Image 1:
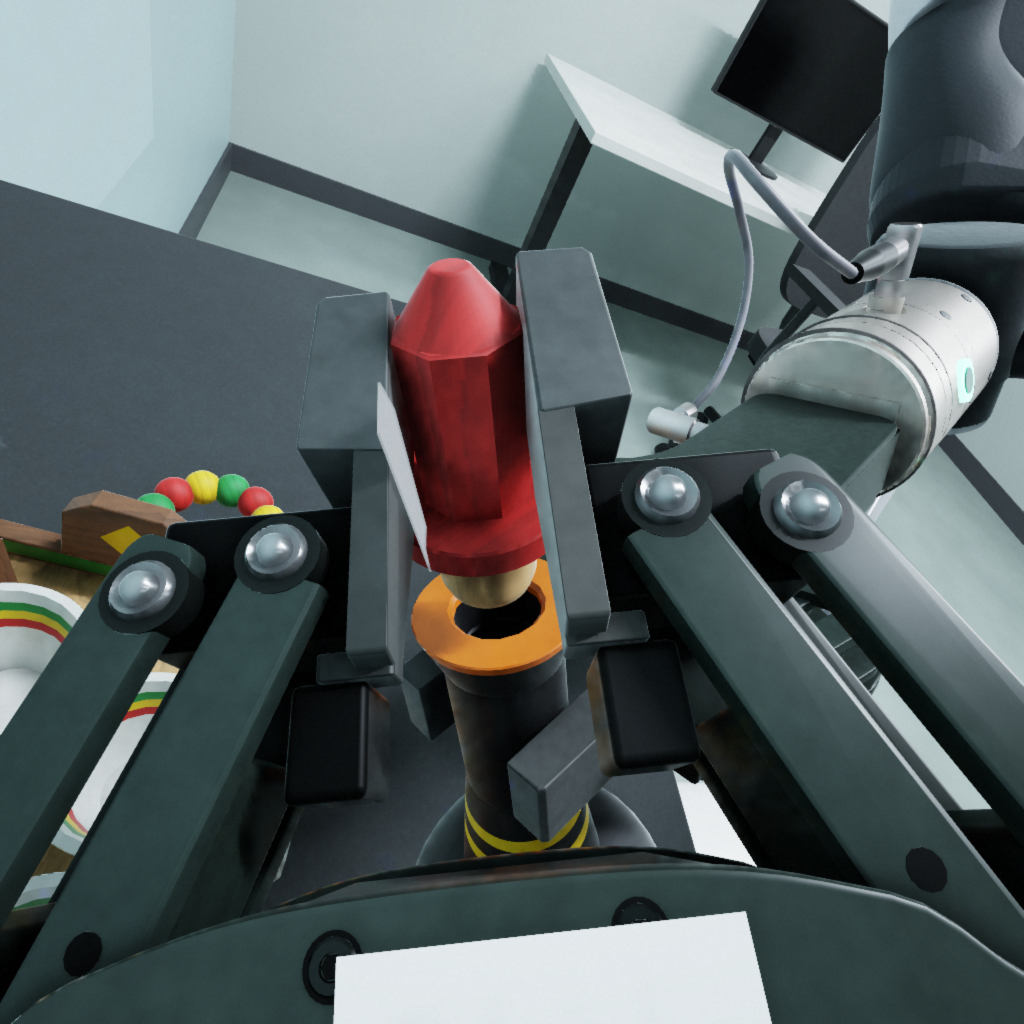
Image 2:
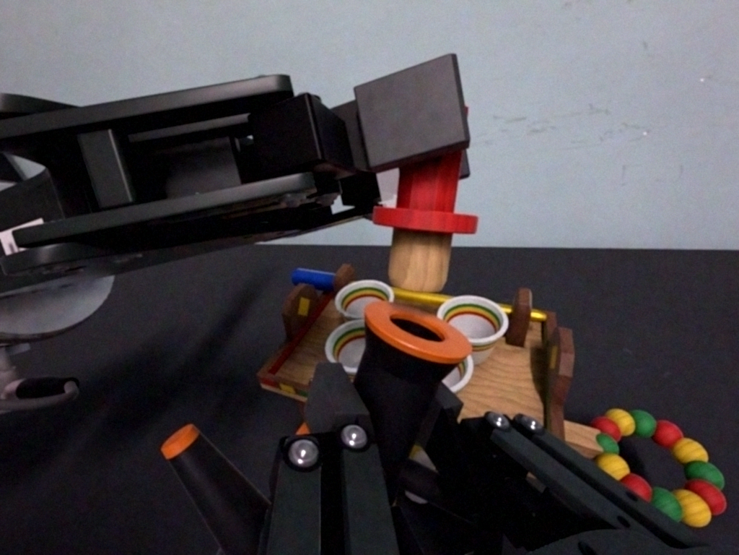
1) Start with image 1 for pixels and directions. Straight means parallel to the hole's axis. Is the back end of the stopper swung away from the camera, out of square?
No

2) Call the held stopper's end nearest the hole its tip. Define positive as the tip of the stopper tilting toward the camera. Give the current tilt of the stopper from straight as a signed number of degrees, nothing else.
-13.2

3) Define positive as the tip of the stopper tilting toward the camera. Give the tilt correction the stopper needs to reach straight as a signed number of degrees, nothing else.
13.2

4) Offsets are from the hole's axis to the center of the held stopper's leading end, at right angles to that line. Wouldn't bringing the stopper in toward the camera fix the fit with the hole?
No

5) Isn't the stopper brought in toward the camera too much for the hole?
Yes
